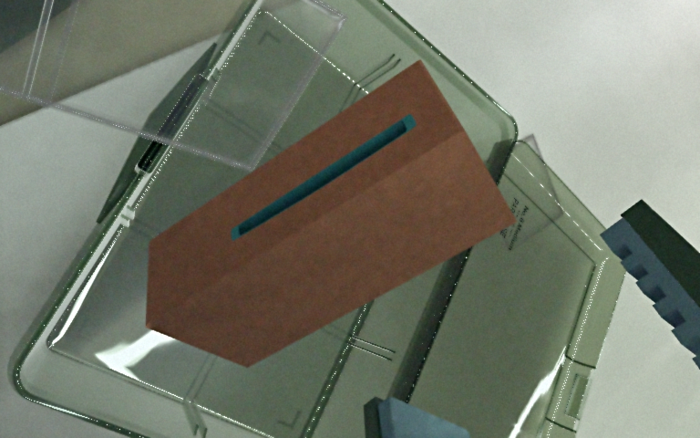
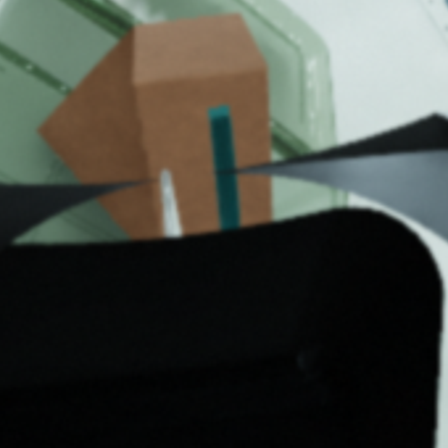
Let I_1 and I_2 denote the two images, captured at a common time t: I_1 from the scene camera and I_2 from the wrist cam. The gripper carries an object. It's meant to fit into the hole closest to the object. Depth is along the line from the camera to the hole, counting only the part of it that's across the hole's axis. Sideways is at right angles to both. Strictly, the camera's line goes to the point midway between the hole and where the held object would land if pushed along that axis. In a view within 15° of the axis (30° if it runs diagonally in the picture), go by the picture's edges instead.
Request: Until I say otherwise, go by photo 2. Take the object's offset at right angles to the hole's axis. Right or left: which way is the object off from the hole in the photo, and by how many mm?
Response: Left, 14.0 mm
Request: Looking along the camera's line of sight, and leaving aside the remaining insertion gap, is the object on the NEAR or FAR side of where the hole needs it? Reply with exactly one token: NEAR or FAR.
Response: NEAR
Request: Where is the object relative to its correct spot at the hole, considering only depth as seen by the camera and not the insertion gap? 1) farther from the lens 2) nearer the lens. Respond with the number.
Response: 2
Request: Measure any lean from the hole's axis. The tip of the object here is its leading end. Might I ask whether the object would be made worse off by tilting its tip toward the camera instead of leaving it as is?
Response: Yes
